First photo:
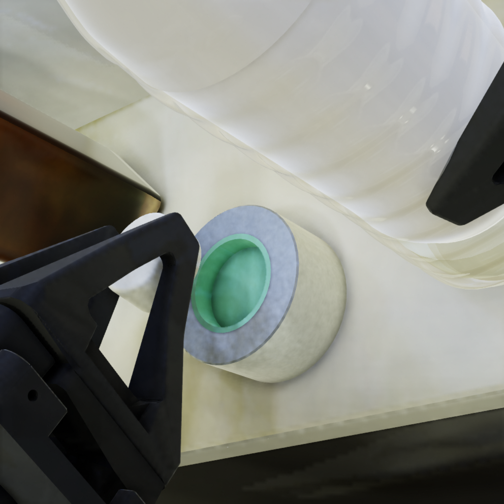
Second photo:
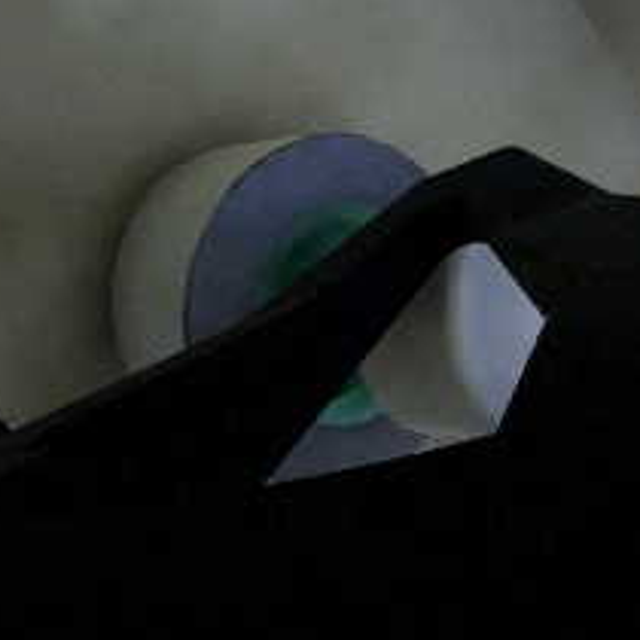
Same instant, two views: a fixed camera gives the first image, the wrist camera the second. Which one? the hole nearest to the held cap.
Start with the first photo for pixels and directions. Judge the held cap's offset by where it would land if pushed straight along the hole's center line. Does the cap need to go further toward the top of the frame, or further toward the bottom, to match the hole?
Further toward the top
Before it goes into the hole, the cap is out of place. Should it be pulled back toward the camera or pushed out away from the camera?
Pulled back
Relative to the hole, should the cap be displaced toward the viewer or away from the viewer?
Toward the viewer
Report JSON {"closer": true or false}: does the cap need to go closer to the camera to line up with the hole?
{"closer": true}
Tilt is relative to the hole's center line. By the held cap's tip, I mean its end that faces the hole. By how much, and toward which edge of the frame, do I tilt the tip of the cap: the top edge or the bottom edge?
9.8° toward the top edge
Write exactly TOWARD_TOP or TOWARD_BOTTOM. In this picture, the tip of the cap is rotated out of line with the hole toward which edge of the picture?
TOWARD_BOTTOM
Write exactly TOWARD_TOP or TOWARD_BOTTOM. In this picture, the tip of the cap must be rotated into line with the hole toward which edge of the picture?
TOWARD_TOP
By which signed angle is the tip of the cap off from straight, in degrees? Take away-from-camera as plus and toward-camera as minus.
-5.3°
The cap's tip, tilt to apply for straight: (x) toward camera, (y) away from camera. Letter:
y
